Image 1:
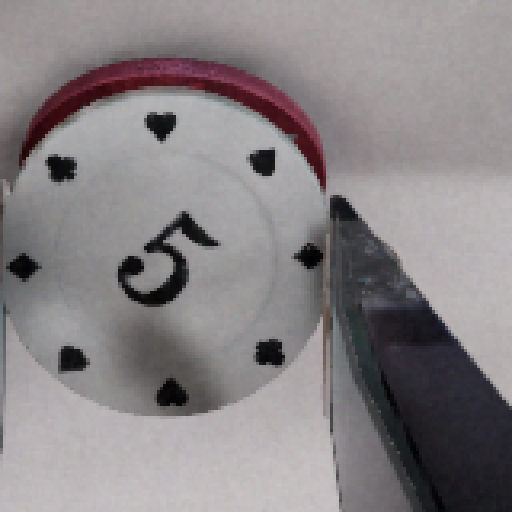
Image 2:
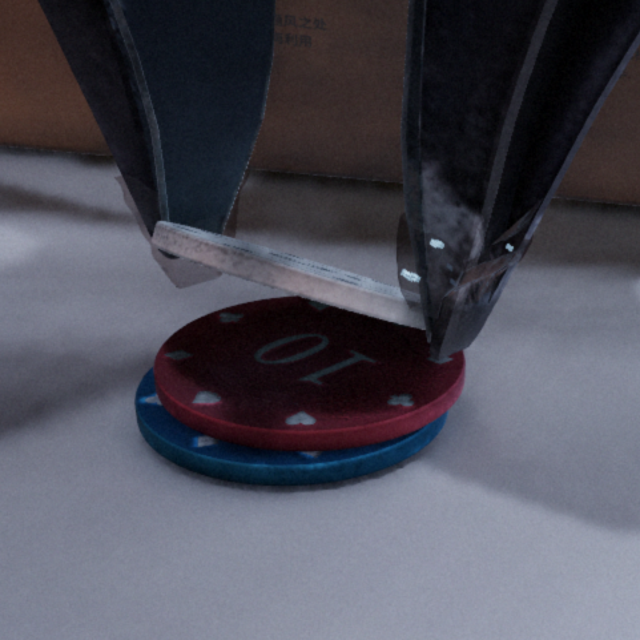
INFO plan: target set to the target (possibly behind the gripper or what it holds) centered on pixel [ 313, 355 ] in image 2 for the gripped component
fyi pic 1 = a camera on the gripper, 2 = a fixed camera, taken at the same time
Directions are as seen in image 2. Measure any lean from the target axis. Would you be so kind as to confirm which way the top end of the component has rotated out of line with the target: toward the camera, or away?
Away

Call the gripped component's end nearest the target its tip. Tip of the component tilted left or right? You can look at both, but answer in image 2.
Left
